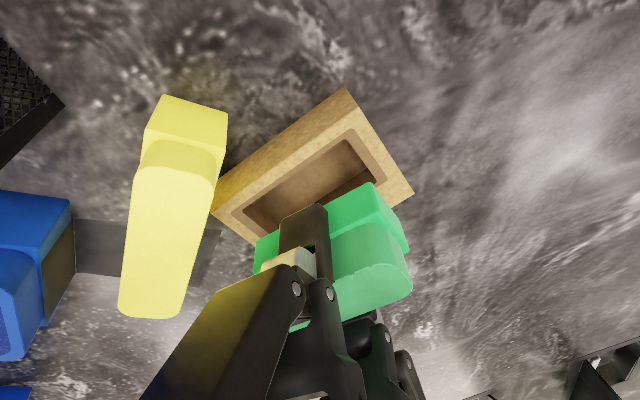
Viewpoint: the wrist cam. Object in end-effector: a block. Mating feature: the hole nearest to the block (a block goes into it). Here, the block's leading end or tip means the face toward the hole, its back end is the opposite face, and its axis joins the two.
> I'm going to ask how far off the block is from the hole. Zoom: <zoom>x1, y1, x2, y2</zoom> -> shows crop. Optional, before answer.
<zoom>170, 70, 400, 300</zoom>
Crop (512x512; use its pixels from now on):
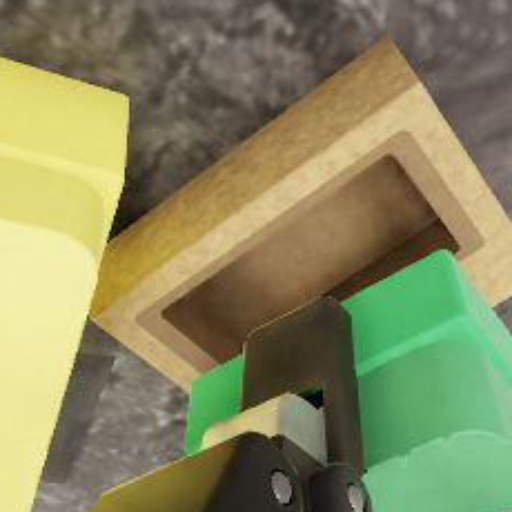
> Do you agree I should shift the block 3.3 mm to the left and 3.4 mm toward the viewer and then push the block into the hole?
Not yet. Tilt the block's back end 6.8 degrees to the right and 3.3 degrees toward the viewer, pivoting on its leading end. Then make that move, and slide it straight in.
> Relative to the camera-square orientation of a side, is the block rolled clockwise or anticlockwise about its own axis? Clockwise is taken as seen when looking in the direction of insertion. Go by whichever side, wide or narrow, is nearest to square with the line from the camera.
Anticlockwise
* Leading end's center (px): (349, 359)
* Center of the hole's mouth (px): (312, 280)
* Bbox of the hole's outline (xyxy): [157, 150, 462, 386]
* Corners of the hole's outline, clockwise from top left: (157, 313), (390, 150), (462, 249), (248, 386)
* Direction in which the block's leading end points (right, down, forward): [-0.08, -0.68, 0.73]
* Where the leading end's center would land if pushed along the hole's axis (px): (328, 287)
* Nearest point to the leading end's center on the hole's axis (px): (331, 352)
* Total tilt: 7.5 degrees
